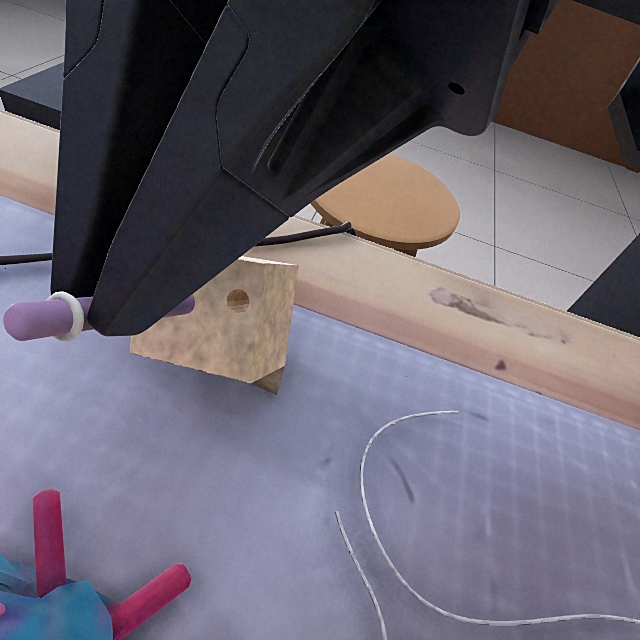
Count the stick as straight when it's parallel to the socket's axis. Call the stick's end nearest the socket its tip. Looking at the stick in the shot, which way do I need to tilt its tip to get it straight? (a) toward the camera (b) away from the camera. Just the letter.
b

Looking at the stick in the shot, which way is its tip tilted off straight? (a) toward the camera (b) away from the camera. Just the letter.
a

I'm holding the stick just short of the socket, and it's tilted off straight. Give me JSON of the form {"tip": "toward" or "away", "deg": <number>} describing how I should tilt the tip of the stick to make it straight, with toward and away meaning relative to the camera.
{"tip": "away", "deg": 2}

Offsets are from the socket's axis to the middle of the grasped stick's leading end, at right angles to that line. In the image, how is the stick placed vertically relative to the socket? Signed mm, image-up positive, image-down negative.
+1 mm

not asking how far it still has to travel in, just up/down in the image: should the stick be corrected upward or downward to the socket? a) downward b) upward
a

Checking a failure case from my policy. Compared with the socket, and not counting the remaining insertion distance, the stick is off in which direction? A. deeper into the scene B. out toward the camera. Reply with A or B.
B

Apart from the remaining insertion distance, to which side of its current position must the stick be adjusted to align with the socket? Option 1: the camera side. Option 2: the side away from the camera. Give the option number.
2
